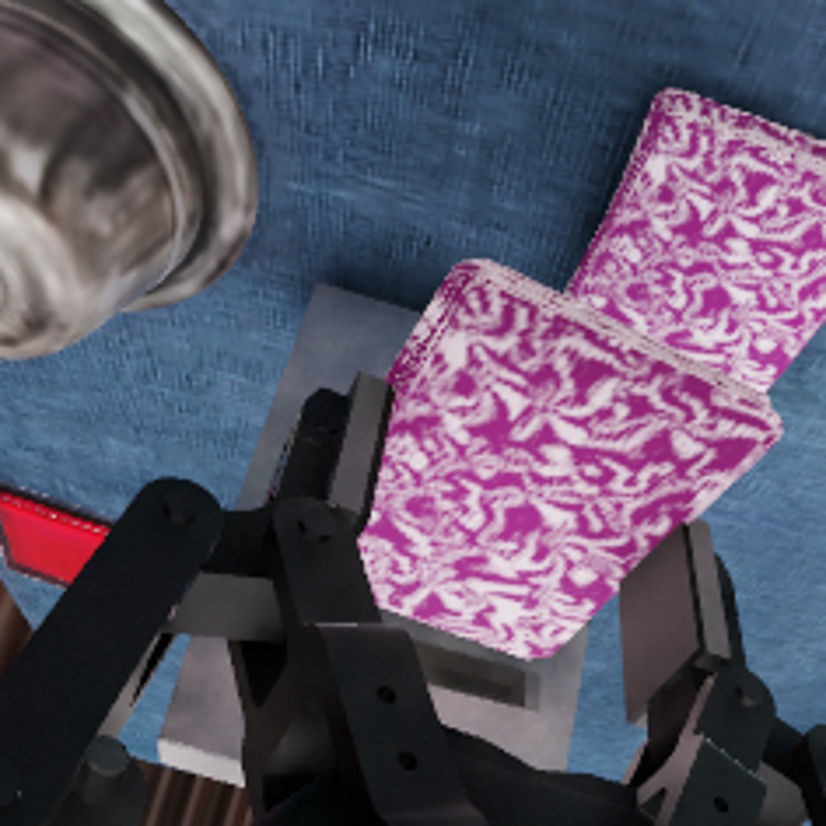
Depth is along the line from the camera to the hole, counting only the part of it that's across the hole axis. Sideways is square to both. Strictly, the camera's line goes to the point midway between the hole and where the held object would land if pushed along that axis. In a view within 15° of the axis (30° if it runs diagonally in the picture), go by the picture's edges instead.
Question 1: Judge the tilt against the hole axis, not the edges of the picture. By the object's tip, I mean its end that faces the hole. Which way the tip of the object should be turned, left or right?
It should be turned to the right.

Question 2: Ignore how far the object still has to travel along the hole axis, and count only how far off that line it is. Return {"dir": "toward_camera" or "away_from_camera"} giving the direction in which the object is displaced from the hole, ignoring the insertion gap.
{"dir": "away_from_camera"}

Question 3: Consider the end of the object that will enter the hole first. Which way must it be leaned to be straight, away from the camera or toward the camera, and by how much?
Away from the camera, 12°

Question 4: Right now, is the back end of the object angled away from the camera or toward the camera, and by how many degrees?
Away from the camera, 12 degrees
